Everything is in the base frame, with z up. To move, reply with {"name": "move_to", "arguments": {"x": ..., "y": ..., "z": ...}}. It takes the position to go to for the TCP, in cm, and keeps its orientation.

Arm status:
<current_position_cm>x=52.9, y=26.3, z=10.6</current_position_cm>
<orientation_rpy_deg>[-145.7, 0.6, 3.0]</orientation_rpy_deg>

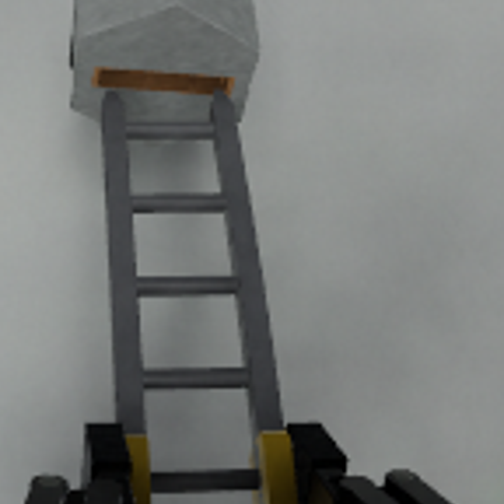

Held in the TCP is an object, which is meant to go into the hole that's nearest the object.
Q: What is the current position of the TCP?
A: x=52.9, y=26.3, z=10.6
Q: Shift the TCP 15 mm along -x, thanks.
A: {"name": "move_to", "arguments": {"x": 51.4, "y": 26.3, "z": 10.6}}
